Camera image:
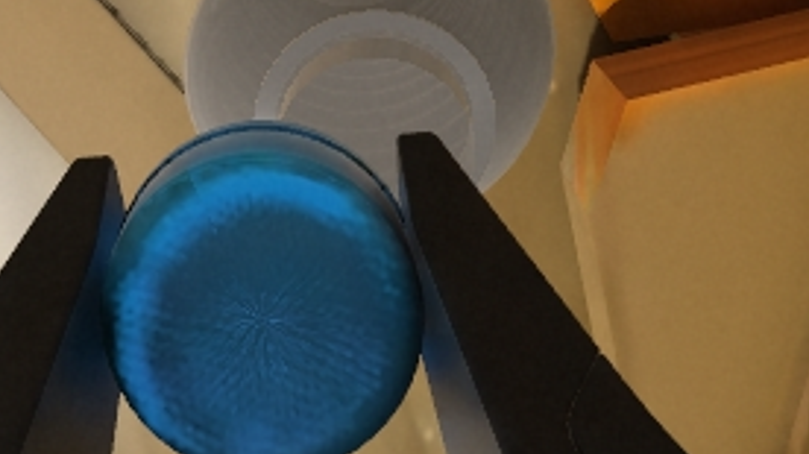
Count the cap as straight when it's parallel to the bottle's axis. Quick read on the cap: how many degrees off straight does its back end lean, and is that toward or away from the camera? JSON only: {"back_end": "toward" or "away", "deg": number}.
{"back_end": "toward", "deg": 9.3}

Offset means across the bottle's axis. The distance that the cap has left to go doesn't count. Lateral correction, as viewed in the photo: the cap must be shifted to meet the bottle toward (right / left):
Right
